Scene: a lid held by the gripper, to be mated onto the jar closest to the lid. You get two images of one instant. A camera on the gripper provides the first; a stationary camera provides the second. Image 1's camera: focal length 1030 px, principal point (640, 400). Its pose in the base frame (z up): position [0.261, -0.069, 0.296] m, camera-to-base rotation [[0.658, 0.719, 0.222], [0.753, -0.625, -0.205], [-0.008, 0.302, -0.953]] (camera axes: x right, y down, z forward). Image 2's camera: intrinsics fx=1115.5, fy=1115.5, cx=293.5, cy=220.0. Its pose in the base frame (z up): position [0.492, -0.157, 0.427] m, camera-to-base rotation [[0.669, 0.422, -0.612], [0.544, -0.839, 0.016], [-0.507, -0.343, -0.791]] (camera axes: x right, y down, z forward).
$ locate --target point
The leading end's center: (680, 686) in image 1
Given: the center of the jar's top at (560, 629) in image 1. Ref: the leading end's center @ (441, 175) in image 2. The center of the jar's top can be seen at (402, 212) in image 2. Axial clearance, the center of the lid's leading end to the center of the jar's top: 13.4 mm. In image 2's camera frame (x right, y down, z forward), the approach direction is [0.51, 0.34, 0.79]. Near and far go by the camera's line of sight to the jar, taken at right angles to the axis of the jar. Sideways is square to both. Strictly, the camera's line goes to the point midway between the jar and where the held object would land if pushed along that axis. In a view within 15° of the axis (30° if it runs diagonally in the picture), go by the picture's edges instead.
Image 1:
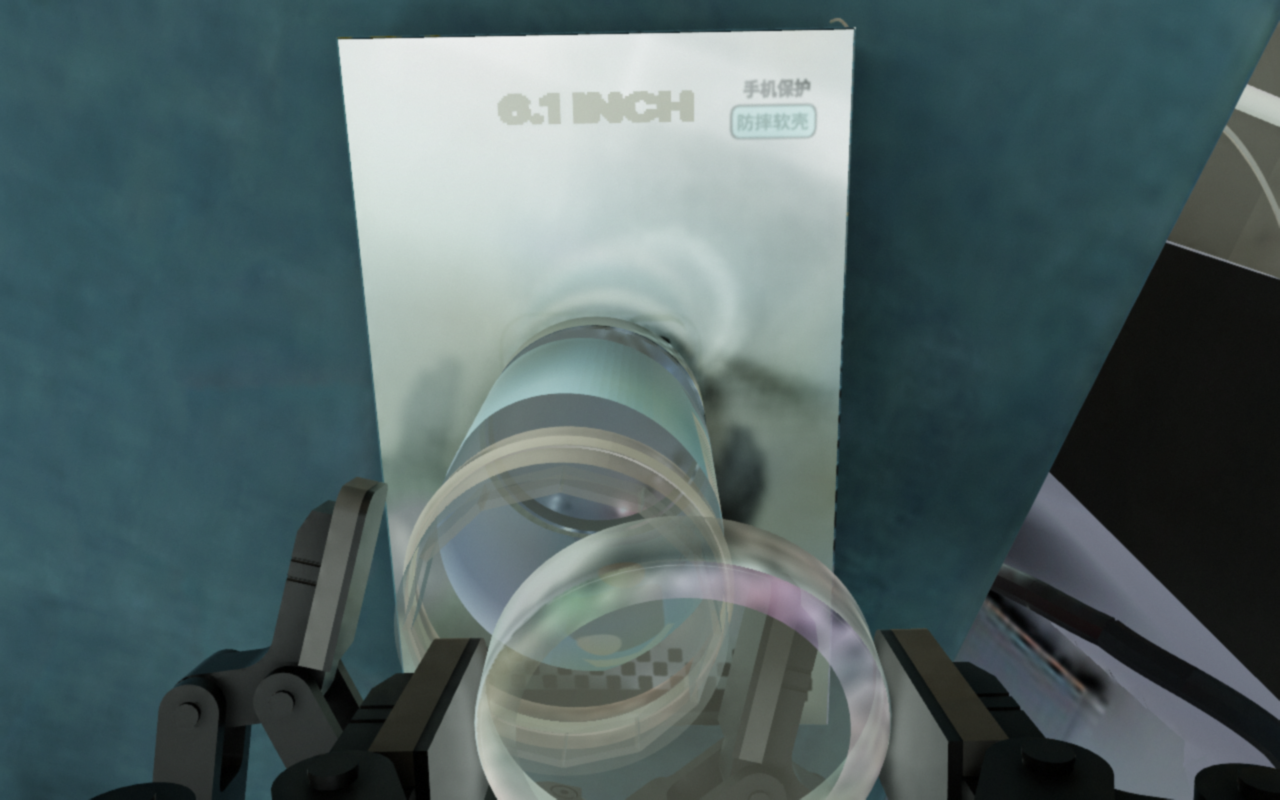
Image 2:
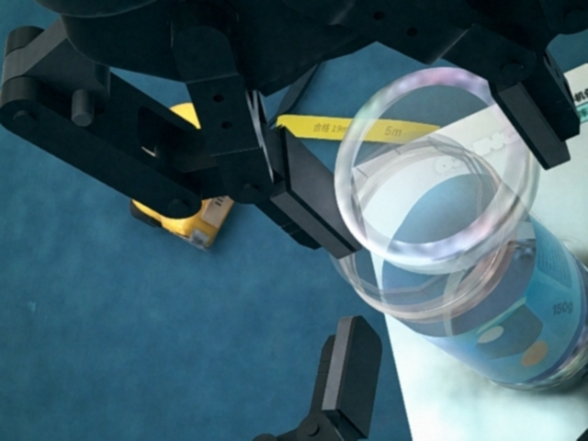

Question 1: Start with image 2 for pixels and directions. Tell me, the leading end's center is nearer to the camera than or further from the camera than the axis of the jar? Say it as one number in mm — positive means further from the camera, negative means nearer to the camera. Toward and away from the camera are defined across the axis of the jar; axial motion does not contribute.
-10

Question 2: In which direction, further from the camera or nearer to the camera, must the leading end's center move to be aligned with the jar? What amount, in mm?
10 mm further

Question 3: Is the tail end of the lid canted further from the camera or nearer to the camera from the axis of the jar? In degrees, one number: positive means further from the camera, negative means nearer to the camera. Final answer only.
-5

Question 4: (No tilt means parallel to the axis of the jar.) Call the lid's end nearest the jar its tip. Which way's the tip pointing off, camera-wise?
Away from the camera.

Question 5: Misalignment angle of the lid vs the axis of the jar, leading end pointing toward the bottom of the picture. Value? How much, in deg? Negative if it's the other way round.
-2
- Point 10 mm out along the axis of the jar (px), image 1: (555, 664)
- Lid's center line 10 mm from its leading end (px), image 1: (683, 735)
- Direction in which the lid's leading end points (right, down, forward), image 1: [0.00, -0.39, 0.92]
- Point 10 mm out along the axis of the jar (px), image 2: (387, 199)
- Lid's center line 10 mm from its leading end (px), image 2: (427, 164)
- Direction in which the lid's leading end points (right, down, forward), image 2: [0.48, 0.26, 0.84]
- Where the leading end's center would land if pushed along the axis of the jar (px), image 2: (460, 193)
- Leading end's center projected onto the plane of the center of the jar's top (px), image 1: (678, 637)
